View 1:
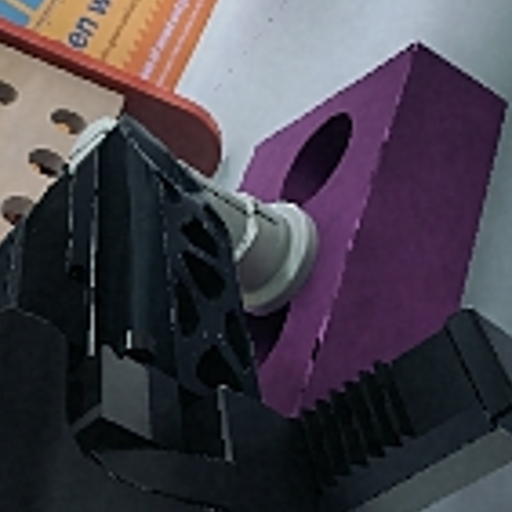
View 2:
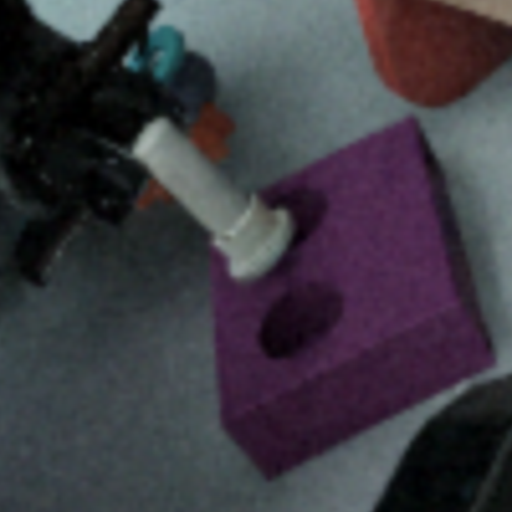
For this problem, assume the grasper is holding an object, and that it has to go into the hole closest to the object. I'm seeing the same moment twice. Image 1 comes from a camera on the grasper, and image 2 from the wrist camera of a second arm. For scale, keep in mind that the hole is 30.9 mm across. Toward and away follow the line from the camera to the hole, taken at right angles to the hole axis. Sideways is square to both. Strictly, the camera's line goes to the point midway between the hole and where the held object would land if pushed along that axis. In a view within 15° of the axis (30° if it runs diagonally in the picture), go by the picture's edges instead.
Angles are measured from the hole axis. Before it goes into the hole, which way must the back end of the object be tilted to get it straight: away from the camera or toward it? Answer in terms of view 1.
The back end must be tilted 16° away from the camera.

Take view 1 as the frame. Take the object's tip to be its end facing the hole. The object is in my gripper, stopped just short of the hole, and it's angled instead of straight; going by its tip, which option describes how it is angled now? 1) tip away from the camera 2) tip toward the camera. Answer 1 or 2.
1

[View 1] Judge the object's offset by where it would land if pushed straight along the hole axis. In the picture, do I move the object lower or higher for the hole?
Move it lower in the picture.
